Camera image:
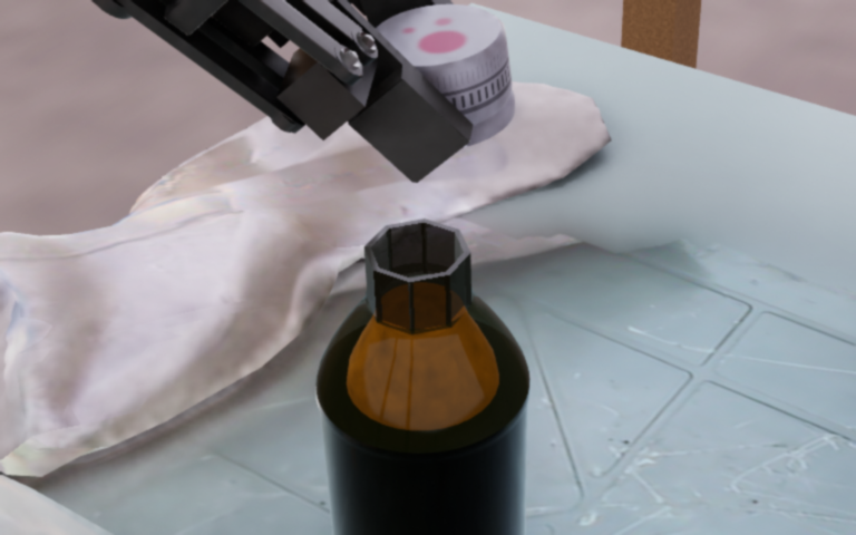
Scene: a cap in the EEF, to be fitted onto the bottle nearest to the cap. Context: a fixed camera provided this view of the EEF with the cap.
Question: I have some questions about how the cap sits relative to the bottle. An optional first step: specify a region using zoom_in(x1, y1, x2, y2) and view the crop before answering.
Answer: zoom_in(200, 0, 660, 460)
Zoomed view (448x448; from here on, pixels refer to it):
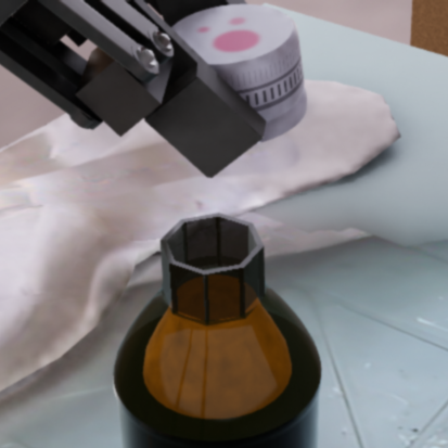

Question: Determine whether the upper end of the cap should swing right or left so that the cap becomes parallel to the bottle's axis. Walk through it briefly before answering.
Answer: Bottom at (239, 111)
10 mm back along its center line: (233, 69)
If it were straight, that would be at (237, 70)
The difference has a component of 4.5 px left
At about 4.81 px/mm, that's 4.5 / 4.81 = 0.9 mm
Its upper end leans asin(0.9 / 10) = 5° that way, so its bottom points right
=> Right

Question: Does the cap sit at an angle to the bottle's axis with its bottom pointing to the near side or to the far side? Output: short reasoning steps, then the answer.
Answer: If it were straight, the cap would be seen about 59° from end-on
It's seen about 61° from end-on
Its upper end leans 61 - 59 = 2° to the far side, so its bottom points to the near side
=> Near side

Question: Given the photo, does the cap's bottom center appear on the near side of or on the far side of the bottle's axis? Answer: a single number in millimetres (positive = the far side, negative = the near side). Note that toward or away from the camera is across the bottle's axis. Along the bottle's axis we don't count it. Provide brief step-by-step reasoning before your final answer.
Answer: Bottom at (239, 111), bottle at (211, 242)
Gap along the axis ≈ 36.4 mm
Pushed straight on, it lands at (242, 249)
Its miss has a component of 7.7 px to the near side
Scale that way ≈ 2.62 px/mm
Offset = 7.7 / 2.62 = 2.9 mm
=> -2.9

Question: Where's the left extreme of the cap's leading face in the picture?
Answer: (170, 119)

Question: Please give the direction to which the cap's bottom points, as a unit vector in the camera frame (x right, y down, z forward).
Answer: [0.12, 0.81, 0.57]
